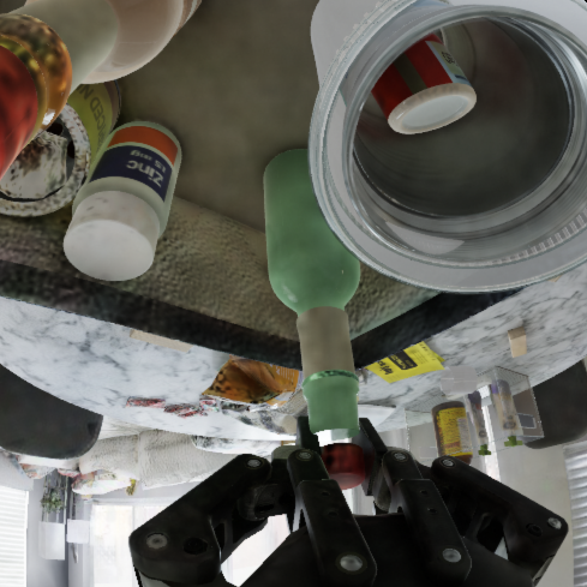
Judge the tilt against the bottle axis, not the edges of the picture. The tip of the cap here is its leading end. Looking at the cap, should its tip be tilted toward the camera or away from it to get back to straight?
toward

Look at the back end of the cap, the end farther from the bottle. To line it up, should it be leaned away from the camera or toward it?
Away

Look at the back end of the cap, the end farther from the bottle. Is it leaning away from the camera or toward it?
Toward it
